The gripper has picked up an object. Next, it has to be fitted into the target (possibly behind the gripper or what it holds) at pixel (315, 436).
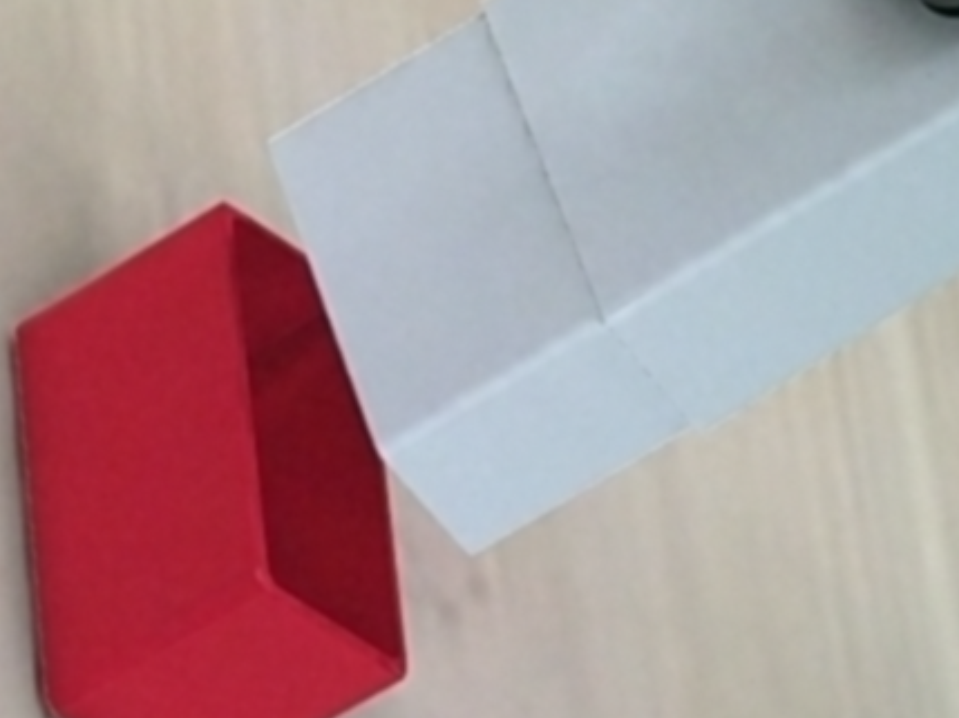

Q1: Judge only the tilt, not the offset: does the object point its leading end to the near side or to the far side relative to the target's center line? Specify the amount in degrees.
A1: 16.7° to the near side
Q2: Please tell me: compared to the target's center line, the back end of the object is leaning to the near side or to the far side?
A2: Far side
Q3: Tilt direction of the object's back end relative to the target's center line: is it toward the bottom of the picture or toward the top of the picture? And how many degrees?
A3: 0.4° up
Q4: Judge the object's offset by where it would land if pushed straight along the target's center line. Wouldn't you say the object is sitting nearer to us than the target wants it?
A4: Yes
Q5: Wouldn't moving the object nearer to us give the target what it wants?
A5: No
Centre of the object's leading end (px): (367, 346)
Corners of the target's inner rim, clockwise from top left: (229, 209), (361, 297), (402, 667), (267, 582)
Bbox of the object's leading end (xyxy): [264, 137, 473, 560]
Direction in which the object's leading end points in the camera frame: [-0.84, 0.49, 0.23]
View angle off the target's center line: 61.6°
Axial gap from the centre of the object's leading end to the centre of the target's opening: 9.6 mm
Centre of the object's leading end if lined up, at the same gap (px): (412, 380)
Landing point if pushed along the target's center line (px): (270, 403)
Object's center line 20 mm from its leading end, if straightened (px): (576, 225)
